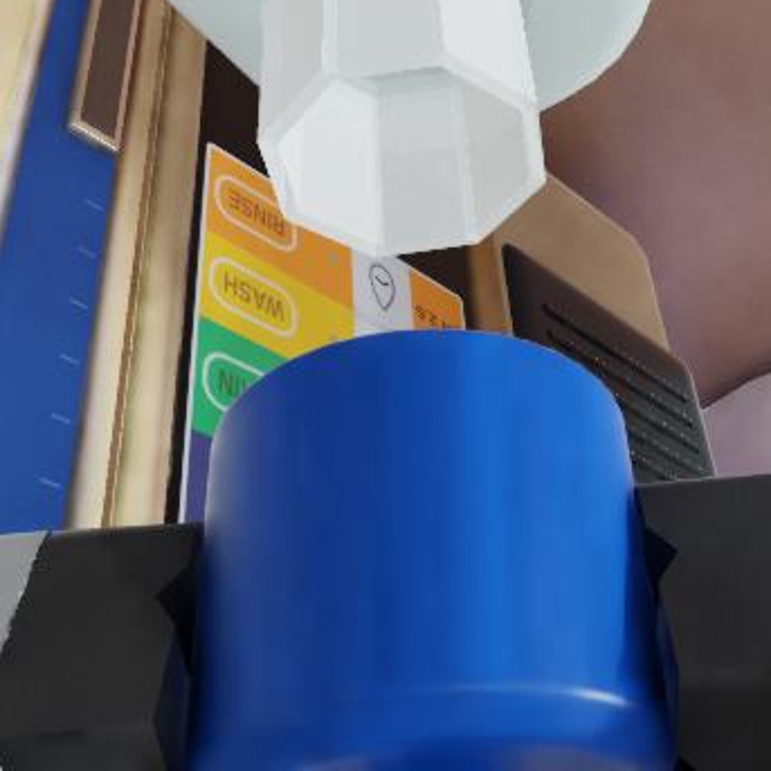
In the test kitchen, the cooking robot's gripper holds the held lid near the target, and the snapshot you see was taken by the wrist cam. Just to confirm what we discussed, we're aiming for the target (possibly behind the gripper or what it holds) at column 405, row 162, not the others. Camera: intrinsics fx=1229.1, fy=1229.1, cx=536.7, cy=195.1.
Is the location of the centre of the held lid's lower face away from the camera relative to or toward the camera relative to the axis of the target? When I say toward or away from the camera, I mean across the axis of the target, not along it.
Away
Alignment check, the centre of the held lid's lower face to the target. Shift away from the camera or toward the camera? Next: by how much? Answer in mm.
5.5 mm toward
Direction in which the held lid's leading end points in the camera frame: [-0.10, -0.73, 0.68]
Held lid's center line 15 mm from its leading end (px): (430, 652)
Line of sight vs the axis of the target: 45°
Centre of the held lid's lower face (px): (421, 445)
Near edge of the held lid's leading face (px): (413, 322)
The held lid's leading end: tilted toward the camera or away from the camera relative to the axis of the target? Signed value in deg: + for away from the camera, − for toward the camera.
-1
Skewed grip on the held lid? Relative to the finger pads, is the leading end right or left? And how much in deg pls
1° left
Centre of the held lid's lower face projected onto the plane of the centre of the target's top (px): (407, 209)
